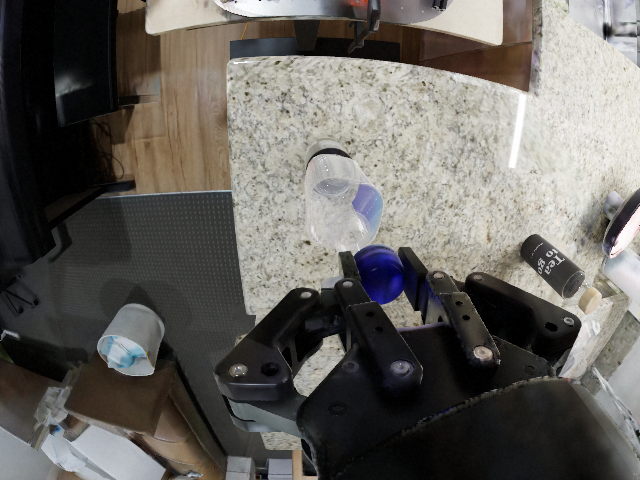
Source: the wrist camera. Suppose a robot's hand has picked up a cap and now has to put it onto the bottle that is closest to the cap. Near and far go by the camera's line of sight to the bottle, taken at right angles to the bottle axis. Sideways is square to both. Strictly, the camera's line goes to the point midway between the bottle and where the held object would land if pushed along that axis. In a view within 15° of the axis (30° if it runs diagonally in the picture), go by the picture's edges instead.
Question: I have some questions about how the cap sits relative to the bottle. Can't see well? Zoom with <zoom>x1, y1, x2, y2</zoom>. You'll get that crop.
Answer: <zoom>330, 190, 440, 300</zoom>
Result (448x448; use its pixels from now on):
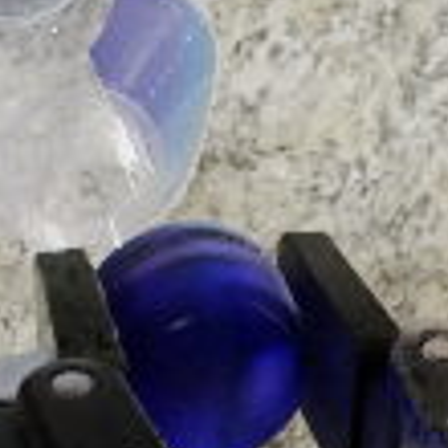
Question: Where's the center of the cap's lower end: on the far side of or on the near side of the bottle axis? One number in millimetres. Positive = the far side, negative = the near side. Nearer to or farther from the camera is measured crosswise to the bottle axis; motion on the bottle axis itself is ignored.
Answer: -1.1
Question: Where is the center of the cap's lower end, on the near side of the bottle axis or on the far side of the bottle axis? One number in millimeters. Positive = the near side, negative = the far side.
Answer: 1.1
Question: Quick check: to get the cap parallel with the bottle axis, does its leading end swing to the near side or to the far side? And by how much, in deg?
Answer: near side, 0.4°
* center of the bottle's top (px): (95, 220)
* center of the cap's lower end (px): (181, 313)
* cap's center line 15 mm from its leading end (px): (204, 372)
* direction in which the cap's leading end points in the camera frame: [-0.05, -0.46, 0.89]
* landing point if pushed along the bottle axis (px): (136, 198)
